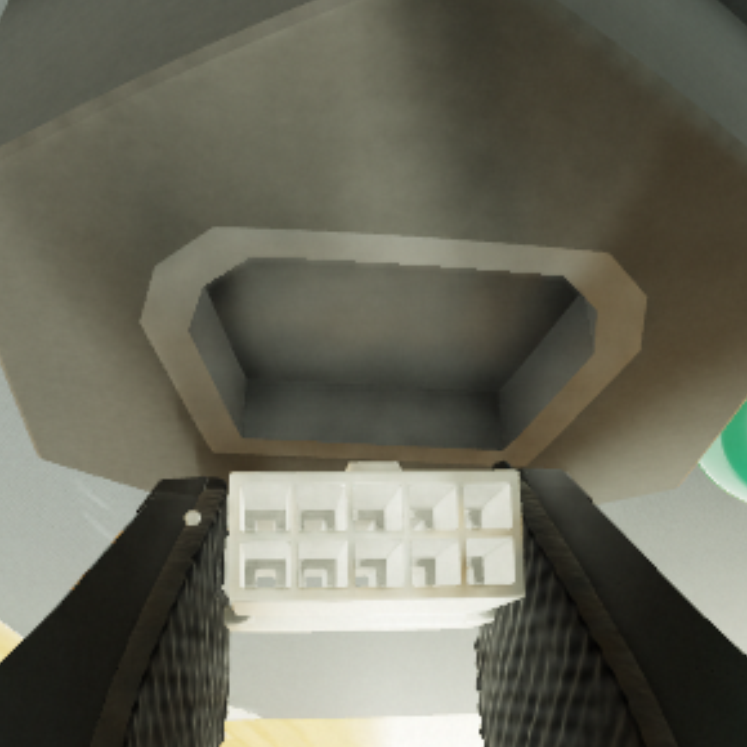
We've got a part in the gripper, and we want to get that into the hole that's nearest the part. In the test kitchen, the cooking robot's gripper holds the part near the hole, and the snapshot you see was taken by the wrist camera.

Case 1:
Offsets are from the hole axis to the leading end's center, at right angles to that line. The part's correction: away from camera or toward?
Toward the camera.

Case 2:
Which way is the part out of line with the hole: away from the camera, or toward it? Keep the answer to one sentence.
It is out of line away from the camera.

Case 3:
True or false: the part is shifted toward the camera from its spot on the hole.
False

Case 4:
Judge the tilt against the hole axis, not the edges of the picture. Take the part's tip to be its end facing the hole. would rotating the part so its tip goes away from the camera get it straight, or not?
yes

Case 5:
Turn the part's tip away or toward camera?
away

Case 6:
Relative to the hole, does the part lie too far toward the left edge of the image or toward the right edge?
It lies too far toward the left edge.

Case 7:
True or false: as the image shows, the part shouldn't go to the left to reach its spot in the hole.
True

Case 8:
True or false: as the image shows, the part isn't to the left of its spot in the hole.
False
